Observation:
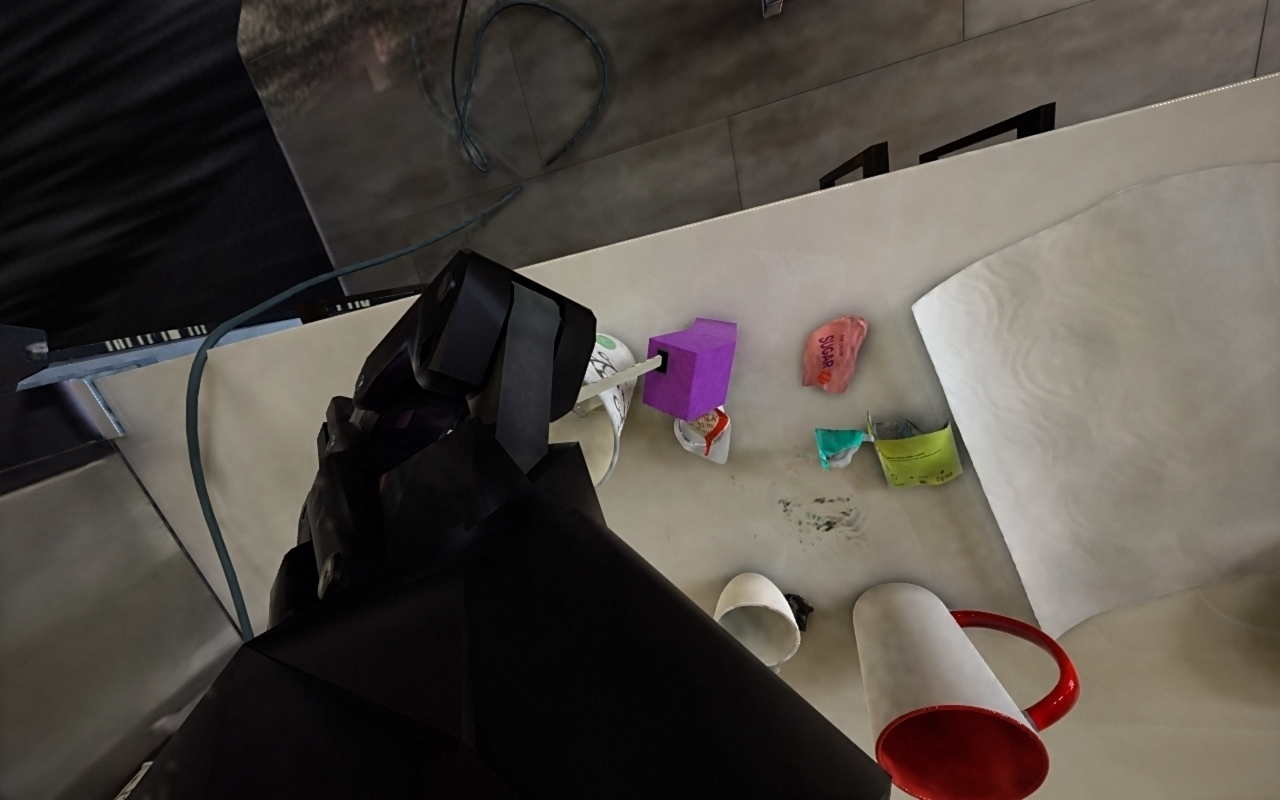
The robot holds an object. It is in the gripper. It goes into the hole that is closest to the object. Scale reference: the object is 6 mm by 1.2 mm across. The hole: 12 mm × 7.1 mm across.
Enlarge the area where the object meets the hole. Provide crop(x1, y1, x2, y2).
crop(600, 320, 700, 420)
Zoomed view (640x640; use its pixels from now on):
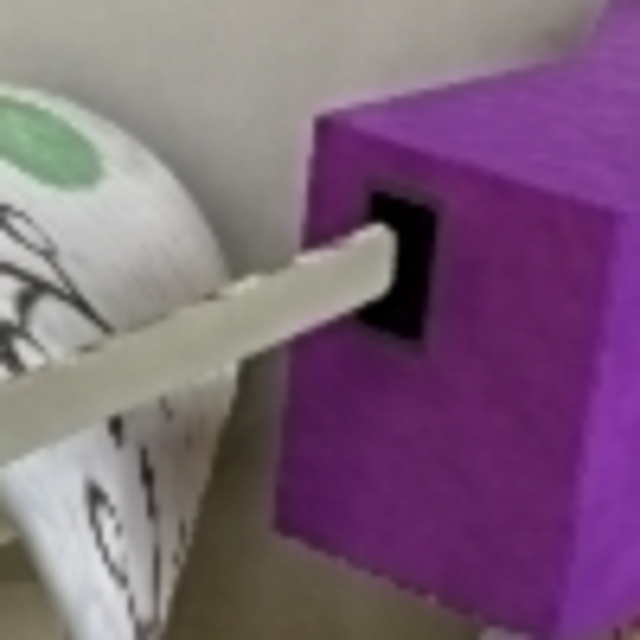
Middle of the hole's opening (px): (396, 266)
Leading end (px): (388, 256)
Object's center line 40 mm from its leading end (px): (73, 392)
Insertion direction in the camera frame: [0.65, -0.24, 0.72]
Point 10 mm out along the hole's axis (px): (322, 288)
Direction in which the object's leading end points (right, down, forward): [0.60, -0.31, 0.73]
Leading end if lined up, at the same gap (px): (353, 279)
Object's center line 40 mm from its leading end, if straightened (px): (46, 354)
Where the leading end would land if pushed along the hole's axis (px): (432, 243)

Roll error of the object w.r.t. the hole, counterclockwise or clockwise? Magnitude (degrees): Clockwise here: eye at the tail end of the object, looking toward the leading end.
Hard to tell from this view: probably between 17° clockwise and 10° counterclockwise. A closer look or another angle would help.

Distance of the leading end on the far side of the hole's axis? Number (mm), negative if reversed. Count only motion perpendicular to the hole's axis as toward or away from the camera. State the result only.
-4.4

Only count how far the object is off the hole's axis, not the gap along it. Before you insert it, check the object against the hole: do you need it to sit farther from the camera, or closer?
Farther
